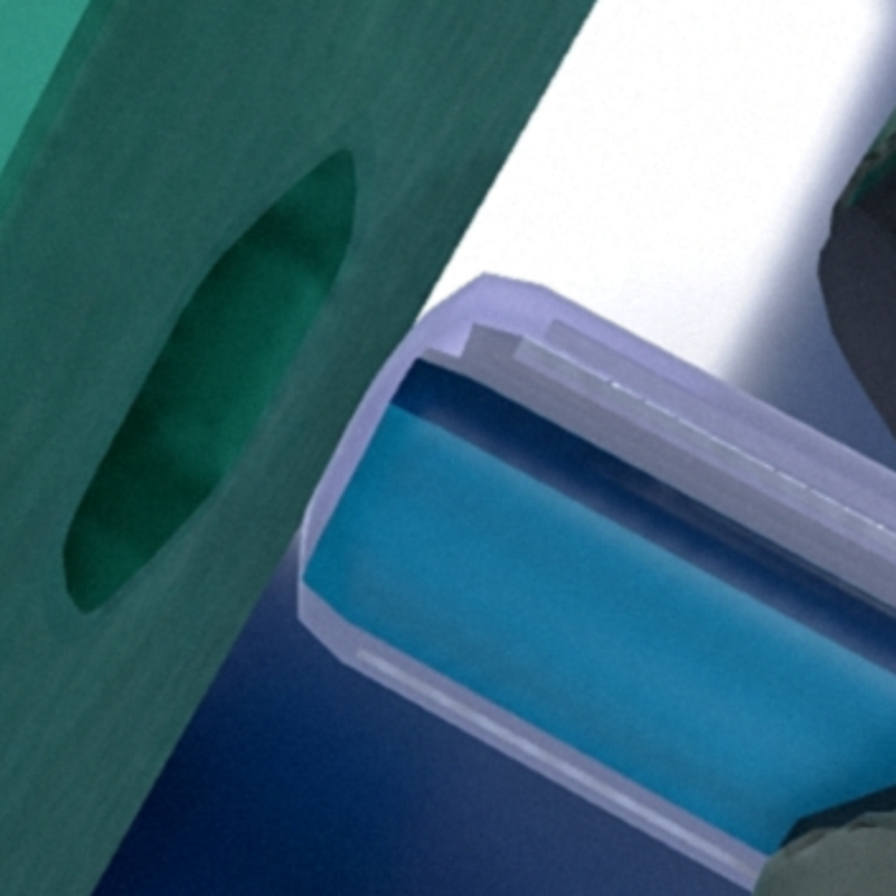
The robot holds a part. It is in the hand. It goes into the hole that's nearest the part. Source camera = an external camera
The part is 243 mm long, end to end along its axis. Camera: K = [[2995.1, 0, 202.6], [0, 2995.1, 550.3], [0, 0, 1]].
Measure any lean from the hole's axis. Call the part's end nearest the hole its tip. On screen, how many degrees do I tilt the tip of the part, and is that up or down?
3.0°, up
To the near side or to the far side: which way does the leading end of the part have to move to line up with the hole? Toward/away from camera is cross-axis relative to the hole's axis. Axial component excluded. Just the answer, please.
near side
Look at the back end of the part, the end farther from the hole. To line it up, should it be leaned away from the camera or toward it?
Toward it
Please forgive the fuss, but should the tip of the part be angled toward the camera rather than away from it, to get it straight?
No
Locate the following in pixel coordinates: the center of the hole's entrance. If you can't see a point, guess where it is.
(215, 385)
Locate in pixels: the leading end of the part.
(358, 430)
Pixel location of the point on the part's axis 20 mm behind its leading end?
(689, 611)
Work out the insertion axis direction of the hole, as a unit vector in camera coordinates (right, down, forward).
[-0.83, -0.53, 0.20]
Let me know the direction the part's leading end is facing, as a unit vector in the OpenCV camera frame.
[-0.86, -0.48, 0.15]
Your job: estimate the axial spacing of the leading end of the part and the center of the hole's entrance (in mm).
7.2 mm
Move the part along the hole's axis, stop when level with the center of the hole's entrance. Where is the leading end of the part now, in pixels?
(247, 362)
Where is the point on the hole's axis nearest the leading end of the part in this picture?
(328, 456)
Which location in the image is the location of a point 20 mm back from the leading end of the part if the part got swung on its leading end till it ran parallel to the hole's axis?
(678, 628)
